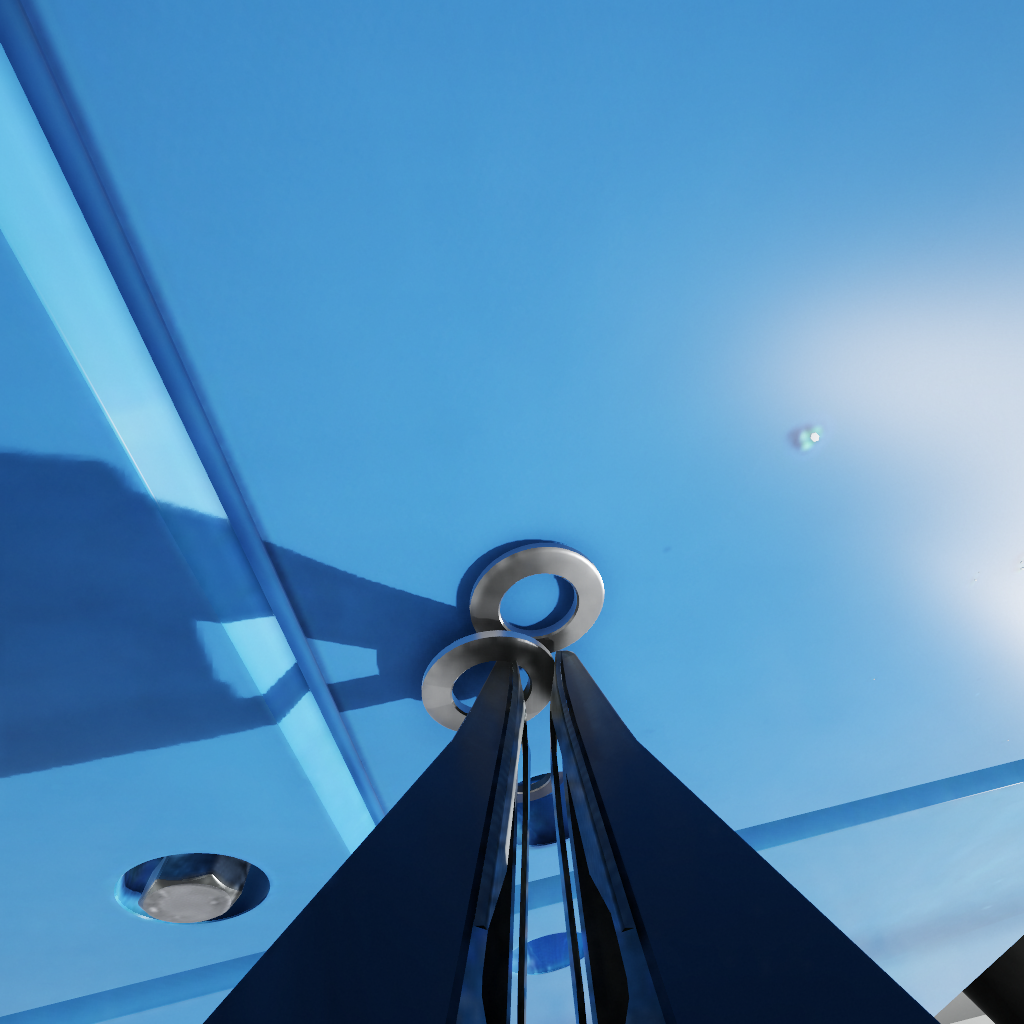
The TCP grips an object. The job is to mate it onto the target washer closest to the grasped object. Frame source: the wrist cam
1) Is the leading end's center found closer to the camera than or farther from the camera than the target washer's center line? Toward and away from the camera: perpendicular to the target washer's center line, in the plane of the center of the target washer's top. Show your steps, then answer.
Leading end at [490, 681], target washer at [539, 607]
Gap along the axis ≈ 3.6 mm
Pushed straight on, it lands at [488, 668]
Its miss has a component of 47.2 px farther from the camera
Scale that way ≈ 3.31 px/mm
Offset = 47.2 / 3.31 = 14.3 mm
Answer: farther
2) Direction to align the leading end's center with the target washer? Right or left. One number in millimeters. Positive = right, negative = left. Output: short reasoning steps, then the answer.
Leading end at [490, 681], target washer at [539, 607]
Gap along the axis ≈ 3.6 mm
Pushed straight on, it lands at [488, 668]
Its miss has a component of 62.6 px left
Scale that way ≈ 4.46 px/mm
Offset = 62.6 / 4.46 = 14.0 mm
Answer: 14.0
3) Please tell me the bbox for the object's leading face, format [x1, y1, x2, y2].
[421, 629, 555, 726]
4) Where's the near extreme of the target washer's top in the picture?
[529, 550]
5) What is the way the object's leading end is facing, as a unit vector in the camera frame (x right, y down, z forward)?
[-0.16, -0.45, 0.88]
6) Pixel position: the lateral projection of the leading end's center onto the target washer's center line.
[543, 618]
